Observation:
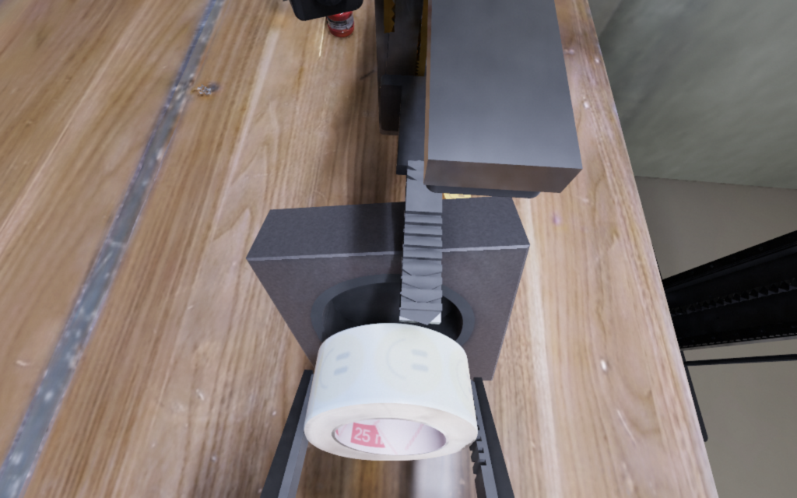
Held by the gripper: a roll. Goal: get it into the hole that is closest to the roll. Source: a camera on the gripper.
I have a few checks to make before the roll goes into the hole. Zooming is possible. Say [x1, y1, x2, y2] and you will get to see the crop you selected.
[290, 190, 560, 460]
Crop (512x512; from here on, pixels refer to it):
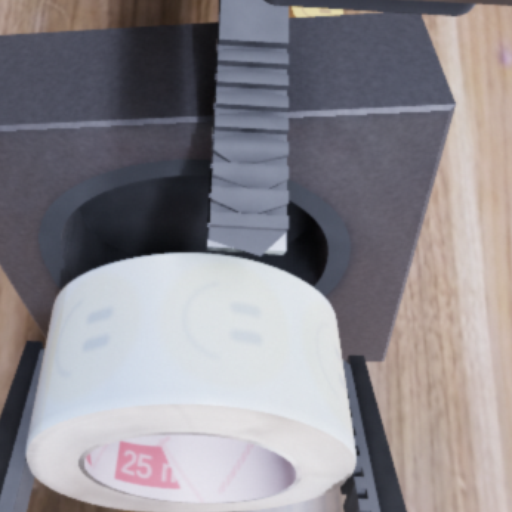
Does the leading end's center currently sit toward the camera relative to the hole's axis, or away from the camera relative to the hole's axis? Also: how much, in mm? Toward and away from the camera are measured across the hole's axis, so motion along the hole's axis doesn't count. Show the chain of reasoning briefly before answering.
Leading end at [192, 328], hole at [191, 260]
Gap along the axis ≈ 16.3 mm
Pushed straight in, it lands at [194, 267]
Its miss has a component of 6.6 px away from the camera
Scale that way ≈ 2.09 px/mm
Offset = 6.6 / 2.09 = 3.2 mm
Answer: Away, 3.2 mm
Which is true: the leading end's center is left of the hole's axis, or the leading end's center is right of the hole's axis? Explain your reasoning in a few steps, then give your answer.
Leading end at [192, 328], hole at [191, 260]
Gap along the axis ≈ 16.3 mm
Pushed straight in, it lands at [194, 267]
Its miss has a component of 2.9 px right
Scale that way ≈ 3.96 px/mm
Offset = 2.9 / 3.96 = 0.7 mm
Answer: Right
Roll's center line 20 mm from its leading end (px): [188, 418]
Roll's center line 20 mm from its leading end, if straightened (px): [188, 418]
